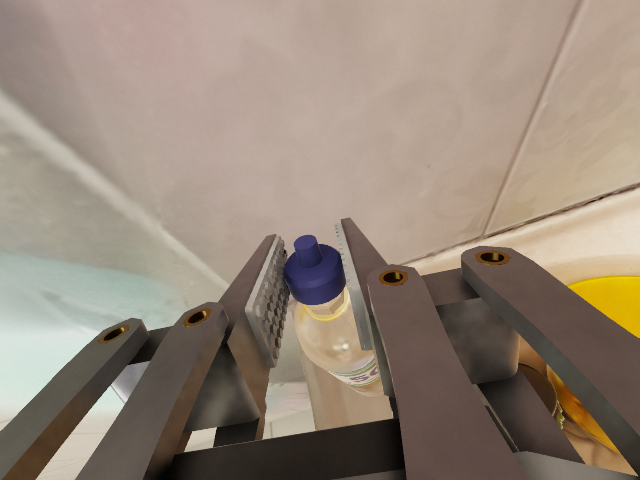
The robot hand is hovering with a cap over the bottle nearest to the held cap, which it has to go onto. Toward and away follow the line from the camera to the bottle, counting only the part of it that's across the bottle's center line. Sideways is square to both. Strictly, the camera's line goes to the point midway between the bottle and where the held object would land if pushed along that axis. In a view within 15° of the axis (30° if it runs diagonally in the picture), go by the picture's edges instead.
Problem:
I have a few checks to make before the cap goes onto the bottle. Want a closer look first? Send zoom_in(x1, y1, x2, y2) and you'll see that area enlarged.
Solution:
zoom_in(280, 220, 400, 340)
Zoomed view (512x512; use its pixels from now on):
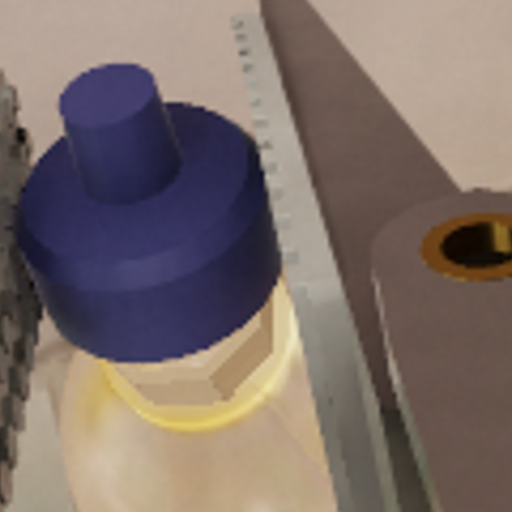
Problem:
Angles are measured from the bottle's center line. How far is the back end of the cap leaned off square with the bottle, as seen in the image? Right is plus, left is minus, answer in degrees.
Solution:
9°
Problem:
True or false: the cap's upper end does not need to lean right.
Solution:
true
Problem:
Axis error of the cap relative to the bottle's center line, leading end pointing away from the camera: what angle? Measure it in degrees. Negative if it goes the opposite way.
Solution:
-13
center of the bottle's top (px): [175, 296]
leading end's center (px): [162, 262]
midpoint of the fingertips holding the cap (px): [143, 137]
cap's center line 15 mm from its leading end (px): [125, 152]
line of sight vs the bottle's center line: 30°
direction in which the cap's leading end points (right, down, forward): [0.22, 0.78, 0.59]
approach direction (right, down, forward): [0.27, 0.58, 0.77]
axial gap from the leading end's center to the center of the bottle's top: 6.8 mm
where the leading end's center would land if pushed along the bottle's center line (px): [179, 291]
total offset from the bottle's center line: 0.7 mm
